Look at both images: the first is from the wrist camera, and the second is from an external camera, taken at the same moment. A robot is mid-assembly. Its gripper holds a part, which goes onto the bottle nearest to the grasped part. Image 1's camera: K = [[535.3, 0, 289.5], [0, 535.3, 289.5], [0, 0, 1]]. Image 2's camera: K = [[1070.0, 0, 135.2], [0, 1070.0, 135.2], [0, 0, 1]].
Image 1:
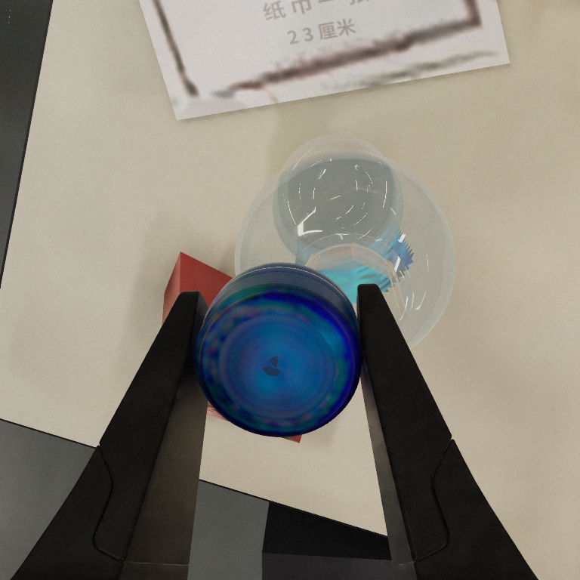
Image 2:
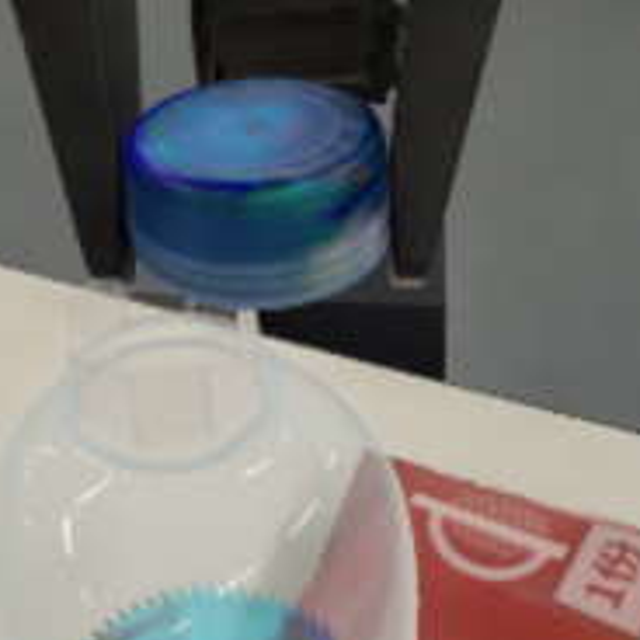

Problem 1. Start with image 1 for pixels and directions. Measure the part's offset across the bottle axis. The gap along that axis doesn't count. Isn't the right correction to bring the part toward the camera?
Yes
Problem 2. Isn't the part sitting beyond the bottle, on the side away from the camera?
Yes
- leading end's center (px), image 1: (282, 334)
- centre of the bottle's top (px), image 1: (349, 311)
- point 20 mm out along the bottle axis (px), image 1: (353, 347)
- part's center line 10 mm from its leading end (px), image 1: (278, 355)
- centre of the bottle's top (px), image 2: (156, 311)
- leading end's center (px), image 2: (259, 235)
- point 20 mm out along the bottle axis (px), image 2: (140, 184)
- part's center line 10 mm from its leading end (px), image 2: (254, 166)
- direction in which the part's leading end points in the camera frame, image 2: [0.12, 0.89, 0.45]
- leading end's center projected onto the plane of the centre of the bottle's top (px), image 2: (264, 312)
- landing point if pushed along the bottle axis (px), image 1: (286, 313)
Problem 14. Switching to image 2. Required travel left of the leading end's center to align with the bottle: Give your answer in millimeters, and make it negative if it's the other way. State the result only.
14
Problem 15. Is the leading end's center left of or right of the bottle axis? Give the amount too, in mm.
14 mm right
